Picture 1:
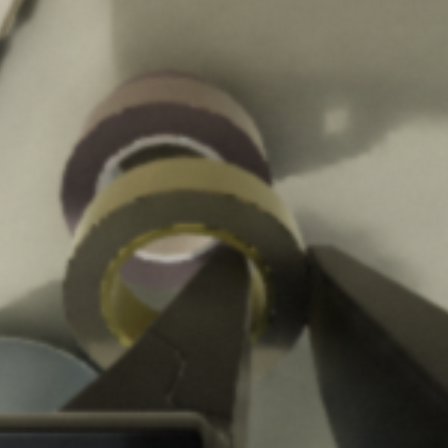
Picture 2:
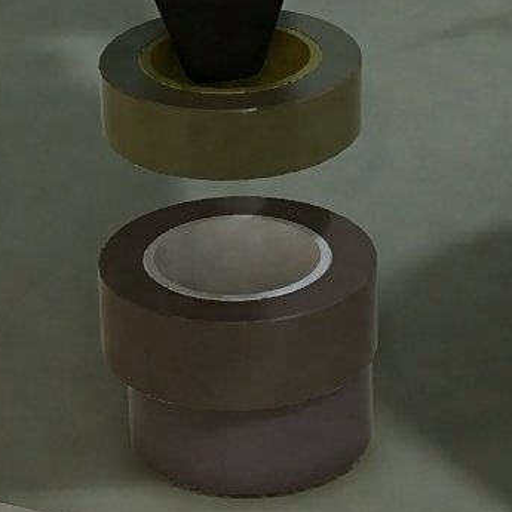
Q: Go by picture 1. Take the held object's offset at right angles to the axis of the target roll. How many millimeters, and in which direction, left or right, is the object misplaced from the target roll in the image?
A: 3.8 mm, right
